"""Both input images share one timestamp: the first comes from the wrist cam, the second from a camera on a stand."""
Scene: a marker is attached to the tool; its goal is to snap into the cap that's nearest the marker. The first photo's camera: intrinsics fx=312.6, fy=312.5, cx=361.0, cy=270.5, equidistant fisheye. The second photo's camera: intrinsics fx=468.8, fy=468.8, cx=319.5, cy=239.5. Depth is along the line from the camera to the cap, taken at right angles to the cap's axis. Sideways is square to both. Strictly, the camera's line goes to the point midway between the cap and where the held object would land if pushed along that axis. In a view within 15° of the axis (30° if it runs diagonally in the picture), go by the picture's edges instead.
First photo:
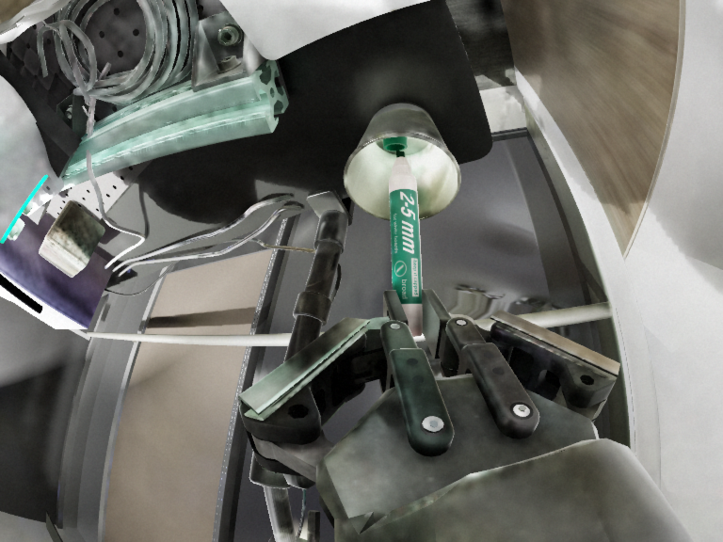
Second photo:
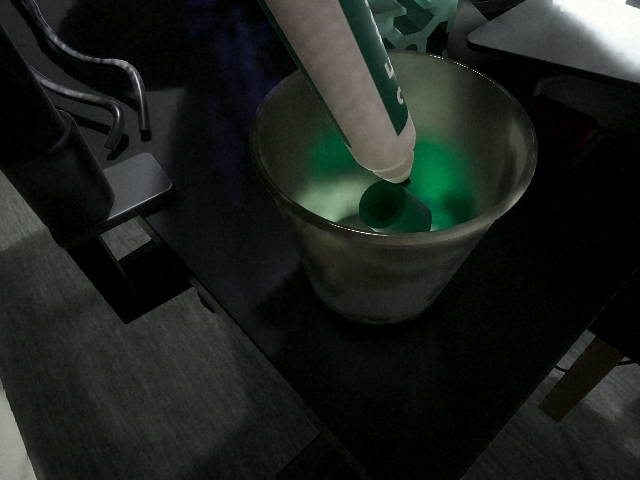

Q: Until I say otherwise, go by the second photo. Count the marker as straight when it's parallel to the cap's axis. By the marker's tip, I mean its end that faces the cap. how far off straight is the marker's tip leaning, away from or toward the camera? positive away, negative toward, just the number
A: +3°
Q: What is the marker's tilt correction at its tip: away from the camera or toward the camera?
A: The tip needs 3° toward the camera.
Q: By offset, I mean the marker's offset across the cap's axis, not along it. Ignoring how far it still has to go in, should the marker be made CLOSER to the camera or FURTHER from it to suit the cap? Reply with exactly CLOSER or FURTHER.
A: FURTHER
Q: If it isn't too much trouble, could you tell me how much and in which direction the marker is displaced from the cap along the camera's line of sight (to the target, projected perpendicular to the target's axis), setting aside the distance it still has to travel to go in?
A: 5 mm toward the camera
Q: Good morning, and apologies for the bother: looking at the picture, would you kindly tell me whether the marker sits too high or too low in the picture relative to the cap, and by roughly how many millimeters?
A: Too high, by 9 mm
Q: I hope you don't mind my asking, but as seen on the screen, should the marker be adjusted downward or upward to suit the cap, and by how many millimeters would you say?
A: Downward, 9 mm
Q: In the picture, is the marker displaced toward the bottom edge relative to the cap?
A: No
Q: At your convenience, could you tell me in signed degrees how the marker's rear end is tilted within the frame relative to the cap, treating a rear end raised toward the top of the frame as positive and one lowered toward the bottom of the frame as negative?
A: +10°
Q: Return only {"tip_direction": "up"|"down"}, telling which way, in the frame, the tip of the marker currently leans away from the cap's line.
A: {"tip_direction": "down"}
